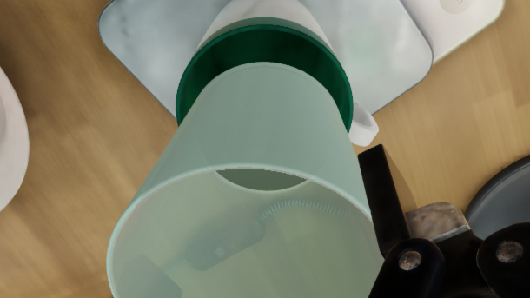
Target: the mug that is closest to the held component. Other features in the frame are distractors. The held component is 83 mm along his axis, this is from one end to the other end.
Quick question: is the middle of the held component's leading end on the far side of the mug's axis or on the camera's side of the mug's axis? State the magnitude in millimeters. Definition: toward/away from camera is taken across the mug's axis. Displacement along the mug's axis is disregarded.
camera's side, 0.1 mm
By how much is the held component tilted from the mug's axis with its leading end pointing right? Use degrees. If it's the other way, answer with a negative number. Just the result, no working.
+3
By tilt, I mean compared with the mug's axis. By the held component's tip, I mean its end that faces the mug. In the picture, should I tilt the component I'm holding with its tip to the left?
Yes
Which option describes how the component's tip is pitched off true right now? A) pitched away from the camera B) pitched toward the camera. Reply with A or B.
B
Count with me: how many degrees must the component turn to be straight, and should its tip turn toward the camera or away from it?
5 degrees, away from the camera.
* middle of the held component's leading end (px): (265, 130)
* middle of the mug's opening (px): (264, 113)
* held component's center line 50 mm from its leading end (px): (258, 209)
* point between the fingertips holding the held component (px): (259, 208)
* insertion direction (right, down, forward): [-0.01, -0.47, 0.88]
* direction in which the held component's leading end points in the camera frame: [0.03, -0.54, 0.84]
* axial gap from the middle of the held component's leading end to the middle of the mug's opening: 16.9 mm
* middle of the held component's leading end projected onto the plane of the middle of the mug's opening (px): (265, 113)
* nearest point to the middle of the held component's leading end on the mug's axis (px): (264, 130)
